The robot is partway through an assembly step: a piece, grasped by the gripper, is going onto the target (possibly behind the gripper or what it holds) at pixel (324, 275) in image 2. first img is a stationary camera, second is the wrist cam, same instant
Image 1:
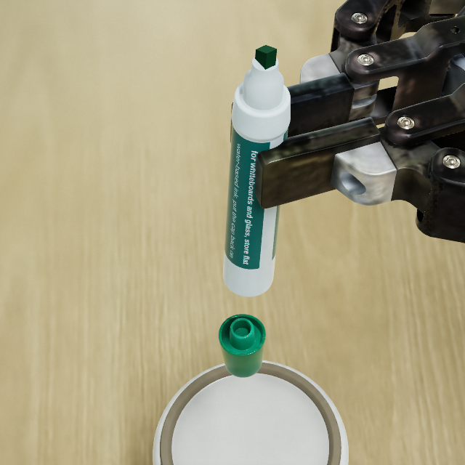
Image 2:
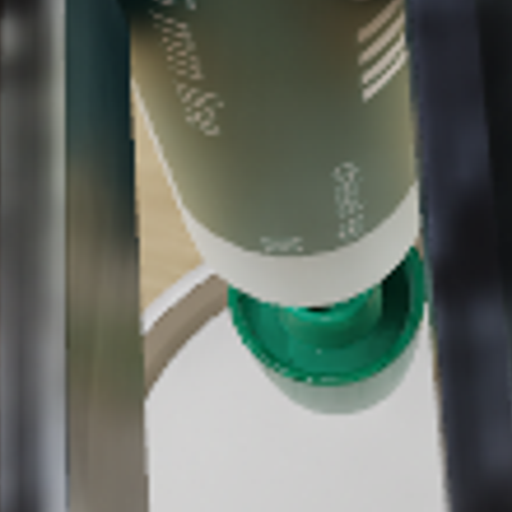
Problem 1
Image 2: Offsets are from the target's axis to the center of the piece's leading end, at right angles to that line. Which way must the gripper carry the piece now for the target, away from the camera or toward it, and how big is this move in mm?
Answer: Away from the camera, 3.2 mm.
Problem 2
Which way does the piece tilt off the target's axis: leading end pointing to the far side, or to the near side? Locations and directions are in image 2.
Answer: Far side
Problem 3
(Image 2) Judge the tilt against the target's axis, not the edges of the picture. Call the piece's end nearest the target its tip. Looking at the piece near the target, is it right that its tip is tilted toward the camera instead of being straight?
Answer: No
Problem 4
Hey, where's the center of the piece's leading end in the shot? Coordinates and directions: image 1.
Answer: (248, 276)
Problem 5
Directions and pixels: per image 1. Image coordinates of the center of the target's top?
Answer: (241, 327)
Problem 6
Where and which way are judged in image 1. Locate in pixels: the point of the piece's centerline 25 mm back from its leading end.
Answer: (251, 235)
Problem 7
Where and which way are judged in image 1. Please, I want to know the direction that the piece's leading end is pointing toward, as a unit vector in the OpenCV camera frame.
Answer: [-0.03, 0.59, 0.81]
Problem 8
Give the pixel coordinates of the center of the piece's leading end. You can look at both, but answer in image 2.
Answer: (304, 191)
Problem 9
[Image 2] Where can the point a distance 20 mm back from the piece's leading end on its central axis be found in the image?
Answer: (290, 119)
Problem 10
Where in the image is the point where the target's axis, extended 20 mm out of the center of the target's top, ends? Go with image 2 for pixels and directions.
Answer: (312, 213)
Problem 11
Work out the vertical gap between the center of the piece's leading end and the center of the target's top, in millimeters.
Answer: 36.0
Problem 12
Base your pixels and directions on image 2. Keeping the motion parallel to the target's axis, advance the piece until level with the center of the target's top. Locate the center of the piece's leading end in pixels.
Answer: (327, 308)
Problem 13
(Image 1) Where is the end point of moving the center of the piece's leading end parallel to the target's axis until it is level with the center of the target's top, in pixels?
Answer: (249, 325)
